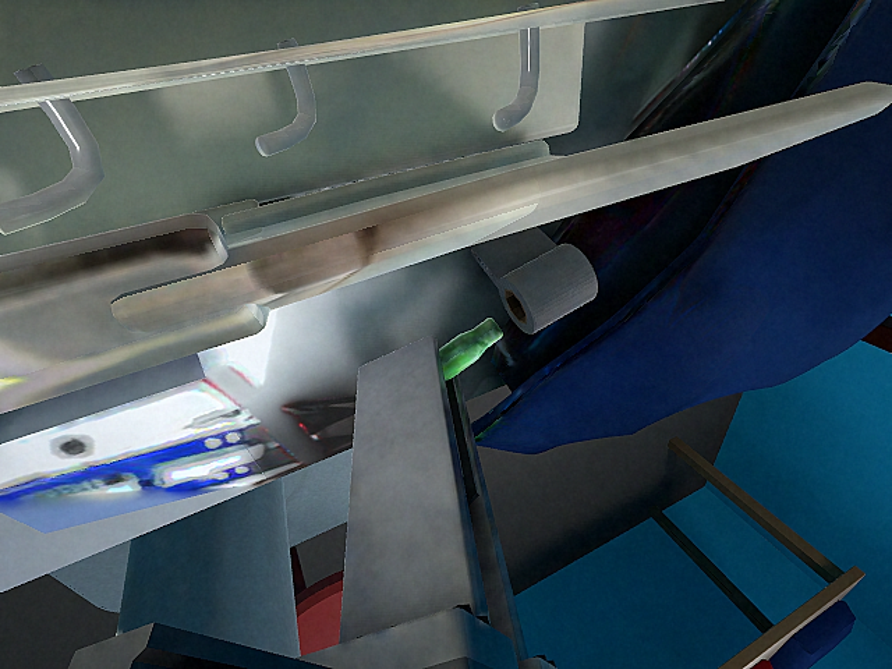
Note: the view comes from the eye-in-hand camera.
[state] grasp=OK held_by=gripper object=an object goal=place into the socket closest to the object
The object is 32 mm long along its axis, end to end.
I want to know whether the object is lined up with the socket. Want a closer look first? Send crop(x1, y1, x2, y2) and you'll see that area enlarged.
crop(420, 260, 560, 400)
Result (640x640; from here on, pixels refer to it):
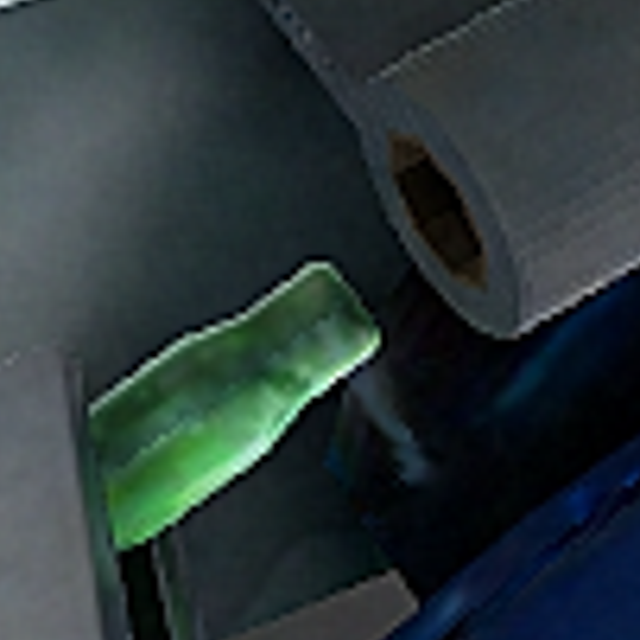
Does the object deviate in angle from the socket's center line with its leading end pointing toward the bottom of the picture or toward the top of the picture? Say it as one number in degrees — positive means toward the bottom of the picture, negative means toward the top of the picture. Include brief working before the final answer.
Leading end at (353, 300)
20 mm back along its center line: (146, 452)
If it were straight, that would be at (132, 426)
The difference has a component of 30.4 px toward the bottom of the picture
At about 13.04 px/mm, that's 30.4 / 13.04 = 2.3 mm
Its tail end leans asin(2.3 / 20) = 7° that way, so its leading end points toward the top of the picture
Answer: -7
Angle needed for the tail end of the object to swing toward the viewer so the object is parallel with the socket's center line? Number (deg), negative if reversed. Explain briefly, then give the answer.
If it were straight, the object would be seen about 74° from end-on
It's seen about 85° from end-on
Its tail end leans 85 - 74 = 11° away from the viewer, so its leading end points toward the viewer
Answer: +11
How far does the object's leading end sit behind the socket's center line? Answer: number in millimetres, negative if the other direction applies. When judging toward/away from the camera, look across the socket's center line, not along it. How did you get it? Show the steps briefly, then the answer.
Leading end at (353, 300), socket at (436, 210)
Gap along the axis ≈ 6.4 mm
Pushed straight in, it lands at (422, 260)
Its miss has a component of 36.7 px away from the viewer
Scale that way ≈ 4.2 px/mm
Offset = 36.7 / 4.2 = 8.7 mm
Answer: +8.7
